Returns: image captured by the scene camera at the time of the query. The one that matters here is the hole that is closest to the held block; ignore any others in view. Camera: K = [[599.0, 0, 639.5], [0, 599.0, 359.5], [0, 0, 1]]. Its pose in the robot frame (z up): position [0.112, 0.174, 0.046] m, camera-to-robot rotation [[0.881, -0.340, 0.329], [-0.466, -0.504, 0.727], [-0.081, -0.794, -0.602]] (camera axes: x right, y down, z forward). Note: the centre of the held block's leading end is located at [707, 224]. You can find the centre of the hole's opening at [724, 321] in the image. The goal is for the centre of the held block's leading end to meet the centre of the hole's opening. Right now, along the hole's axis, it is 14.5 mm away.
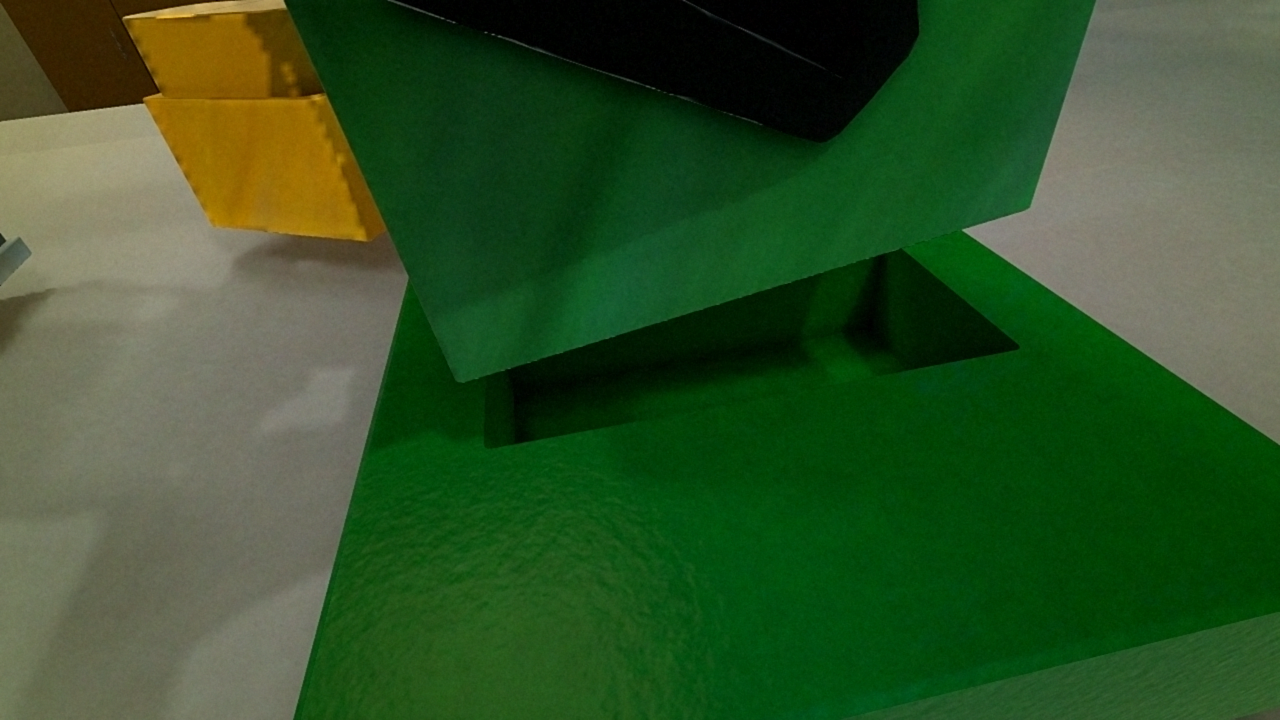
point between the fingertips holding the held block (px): [750, 83]
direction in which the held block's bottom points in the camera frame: [0.13, 0.75, 0.65]
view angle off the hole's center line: 56 deg
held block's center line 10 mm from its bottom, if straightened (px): [705, 138]

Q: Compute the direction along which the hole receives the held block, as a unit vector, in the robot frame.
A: [0.00, 0.00, -1.00]

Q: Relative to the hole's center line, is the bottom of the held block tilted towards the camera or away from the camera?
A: away

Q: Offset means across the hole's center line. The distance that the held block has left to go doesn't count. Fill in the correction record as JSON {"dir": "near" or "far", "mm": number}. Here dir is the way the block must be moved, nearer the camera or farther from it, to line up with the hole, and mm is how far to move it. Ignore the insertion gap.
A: {"dir": "far", "mm": 1.3}

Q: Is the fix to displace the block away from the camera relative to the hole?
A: Yes

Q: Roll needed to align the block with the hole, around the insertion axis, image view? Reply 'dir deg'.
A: cw 7

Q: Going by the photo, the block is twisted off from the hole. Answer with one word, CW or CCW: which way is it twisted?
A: CCW

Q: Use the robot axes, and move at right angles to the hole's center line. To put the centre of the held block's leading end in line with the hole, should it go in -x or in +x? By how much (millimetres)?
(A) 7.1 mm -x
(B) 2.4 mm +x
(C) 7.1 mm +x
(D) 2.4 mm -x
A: B

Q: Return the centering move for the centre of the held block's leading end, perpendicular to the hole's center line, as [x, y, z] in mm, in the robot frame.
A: [2.4, -0.1, 0.0]

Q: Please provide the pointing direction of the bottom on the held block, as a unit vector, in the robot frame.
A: [0.07, 0.03, -1.00]

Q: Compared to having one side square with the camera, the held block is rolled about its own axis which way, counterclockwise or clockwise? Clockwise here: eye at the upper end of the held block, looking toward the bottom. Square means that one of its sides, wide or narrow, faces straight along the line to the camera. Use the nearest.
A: counterclockwise

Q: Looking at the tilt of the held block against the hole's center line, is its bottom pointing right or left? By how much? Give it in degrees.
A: 2 deg right

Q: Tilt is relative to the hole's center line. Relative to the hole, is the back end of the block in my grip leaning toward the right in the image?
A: No
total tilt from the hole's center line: 5 deg
